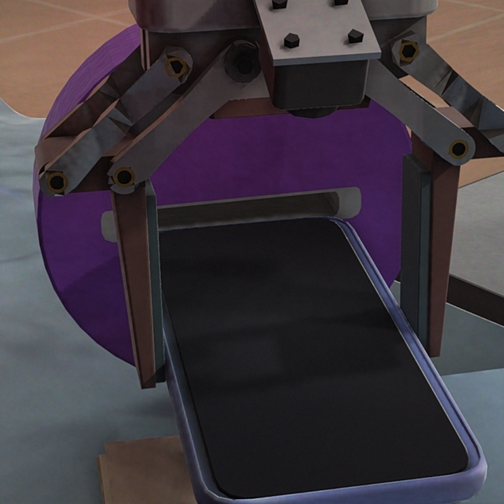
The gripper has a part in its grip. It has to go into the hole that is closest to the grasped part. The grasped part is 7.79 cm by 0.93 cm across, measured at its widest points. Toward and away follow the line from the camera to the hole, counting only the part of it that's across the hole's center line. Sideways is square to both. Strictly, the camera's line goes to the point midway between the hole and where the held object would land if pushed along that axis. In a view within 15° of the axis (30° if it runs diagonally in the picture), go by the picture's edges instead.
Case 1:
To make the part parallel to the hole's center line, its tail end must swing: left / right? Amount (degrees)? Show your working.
Leading end at (240,231)
50 mm back along its center line: (267,297)
If it were straight, that would be at (269,291)
The difference has a component of 3.6 px left
At about 3.06 px/mm, that's 3.6 / 3.06 = 1.2 mm
Its tail end leans asin(1.2 / 50) = 1° that way, so its leading end points right
Answer: Right, 1°
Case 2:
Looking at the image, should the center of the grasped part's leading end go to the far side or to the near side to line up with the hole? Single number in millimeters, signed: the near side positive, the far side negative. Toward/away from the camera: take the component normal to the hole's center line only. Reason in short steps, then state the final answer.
Leading end at (240,231), hole at (233,214)
Gap along the axis ≈ 5.1 mm
Pushed straight in, it lands at (237,226)
Its miss has a component of 12.8 px to the far side
Scale that way ≈ 2.51 px/mm
Offset = 12.8 / 2.51 = 5.1 mm
Answer: 5.1
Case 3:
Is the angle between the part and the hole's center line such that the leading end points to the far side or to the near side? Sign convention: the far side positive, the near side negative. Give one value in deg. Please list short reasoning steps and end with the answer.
If it were straight, the part would be seen about 26° from end-on
It's seen about 28° from end-on
Its tail end leans 28 - 26 = 2° to the far side, so its leading end points to the near side
Answer: -2
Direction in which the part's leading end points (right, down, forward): [-0.19, -0.44, 0.88]
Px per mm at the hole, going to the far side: 2.5
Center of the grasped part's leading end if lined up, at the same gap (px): (235,219)
